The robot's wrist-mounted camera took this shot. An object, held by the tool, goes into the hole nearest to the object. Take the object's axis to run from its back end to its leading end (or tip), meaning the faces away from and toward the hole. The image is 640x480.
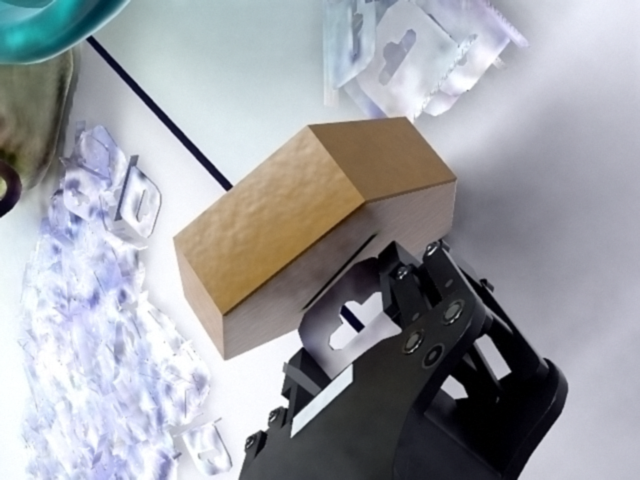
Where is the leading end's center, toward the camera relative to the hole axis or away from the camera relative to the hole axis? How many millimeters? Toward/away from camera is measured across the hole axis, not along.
toward, 1.5 mm
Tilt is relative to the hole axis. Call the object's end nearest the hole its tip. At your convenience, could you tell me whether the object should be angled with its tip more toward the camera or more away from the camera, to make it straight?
Away
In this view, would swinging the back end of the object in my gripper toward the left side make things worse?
No
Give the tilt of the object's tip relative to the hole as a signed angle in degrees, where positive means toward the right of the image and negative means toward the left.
-5.9°
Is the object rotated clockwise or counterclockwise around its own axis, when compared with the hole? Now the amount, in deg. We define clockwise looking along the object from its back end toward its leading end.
clockwise, 20.2°
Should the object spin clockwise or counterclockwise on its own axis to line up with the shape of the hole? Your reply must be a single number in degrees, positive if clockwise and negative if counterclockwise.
-20.2
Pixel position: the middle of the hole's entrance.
(337, 274)
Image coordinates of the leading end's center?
(329, 288)
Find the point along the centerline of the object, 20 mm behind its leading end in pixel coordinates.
(371, 336)
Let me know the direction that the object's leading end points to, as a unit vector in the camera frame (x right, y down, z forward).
[-0.65, -0.72, 0.23]
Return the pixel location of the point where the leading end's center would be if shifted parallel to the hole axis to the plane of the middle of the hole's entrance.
(324, 281)
